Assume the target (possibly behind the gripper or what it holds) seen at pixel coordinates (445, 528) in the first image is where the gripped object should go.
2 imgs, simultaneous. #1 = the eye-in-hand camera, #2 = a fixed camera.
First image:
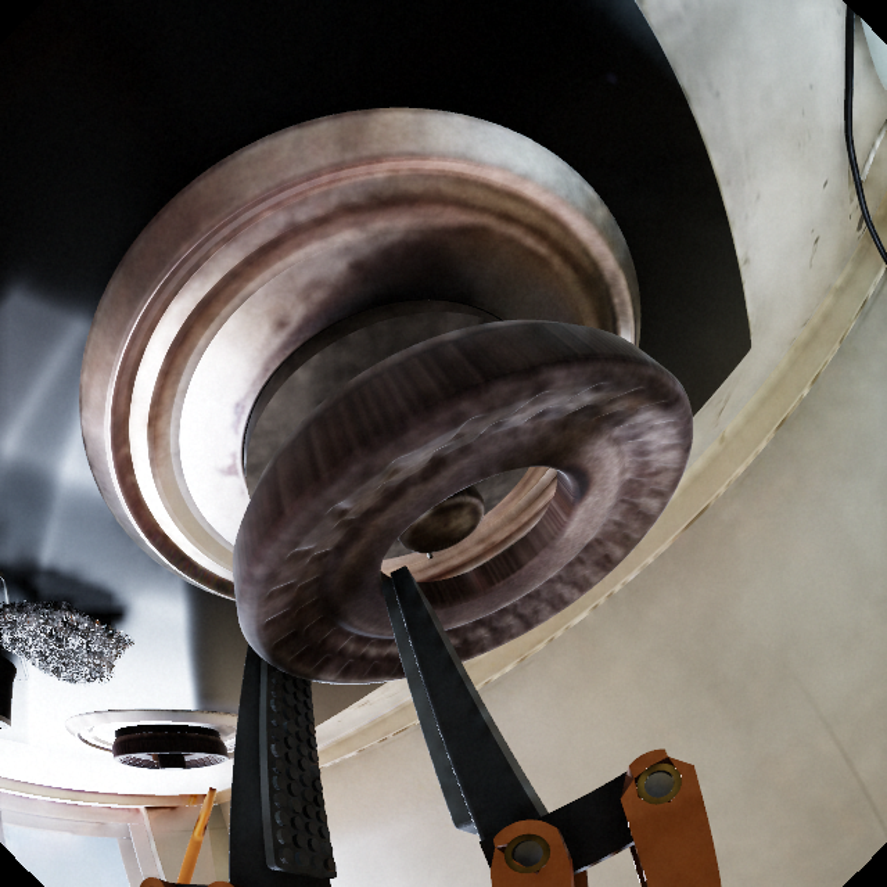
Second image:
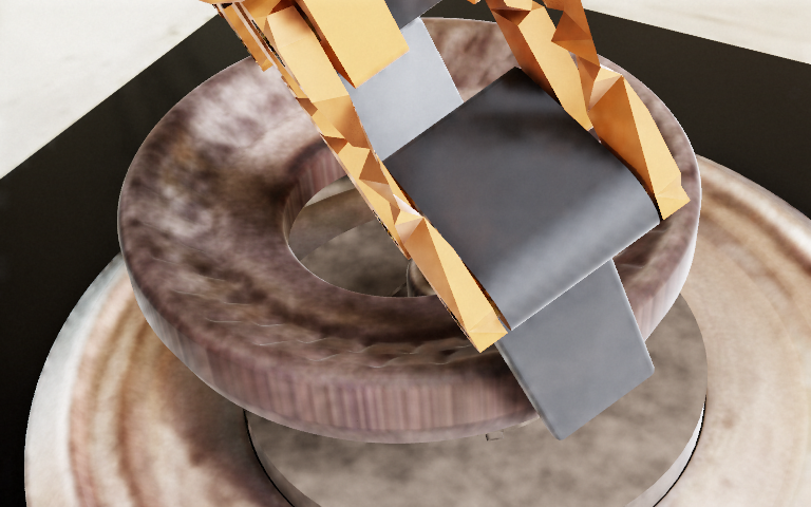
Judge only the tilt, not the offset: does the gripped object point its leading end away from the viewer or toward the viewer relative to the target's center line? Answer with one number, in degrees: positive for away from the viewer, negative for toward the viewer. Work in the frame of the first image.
1
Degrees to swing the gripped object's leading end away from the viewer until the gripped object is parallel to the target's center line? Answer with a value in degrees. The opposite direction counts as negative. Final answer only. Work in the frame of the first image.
-1
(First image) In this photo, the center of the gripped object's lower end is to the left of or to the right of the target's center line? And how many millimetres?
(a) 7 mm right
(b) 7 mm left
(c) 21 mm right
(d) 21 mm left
a
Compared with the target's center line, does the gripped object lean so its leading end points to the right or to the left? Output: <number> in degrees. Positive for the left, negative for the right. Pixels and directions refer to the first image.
0
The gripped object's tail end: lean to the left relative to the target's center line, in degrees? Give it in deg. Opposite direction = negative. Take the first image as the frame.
0
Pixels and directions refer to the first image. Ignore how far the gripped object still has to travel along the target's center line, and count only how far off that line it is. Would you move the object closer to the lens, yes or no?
No
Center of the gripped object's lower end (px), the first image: (470, 523)
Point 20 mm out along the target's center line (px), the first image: (475, 582)
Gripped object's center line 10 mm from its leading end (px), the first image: (487, 552)
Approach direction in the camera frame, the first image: [-0.40, -0.64, 0.66]
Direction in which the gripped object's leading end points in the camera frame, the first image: [-0.39, -0.63, 0.67]
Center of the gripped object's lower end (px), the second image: (411, 235)
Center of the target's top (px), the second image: (468, 264)
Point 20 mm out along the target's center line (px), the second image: (467, 195)
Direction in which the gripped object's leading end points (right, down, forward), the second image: [0.06, 0.74, 0.67]
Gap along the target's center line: 9 mm
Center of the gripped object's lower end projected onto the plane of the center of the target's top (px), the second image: (413, 265)
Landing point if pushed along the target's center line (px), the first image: (456, 499)
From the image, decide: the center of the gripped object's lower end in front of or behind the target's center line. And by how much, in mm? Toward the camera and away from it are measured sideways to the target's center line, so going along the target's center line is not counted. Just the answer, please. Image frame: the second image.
1 mm behind
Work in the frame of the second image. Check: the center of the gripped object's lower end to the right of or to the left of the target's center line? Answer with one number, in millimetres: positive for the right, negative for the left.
-13
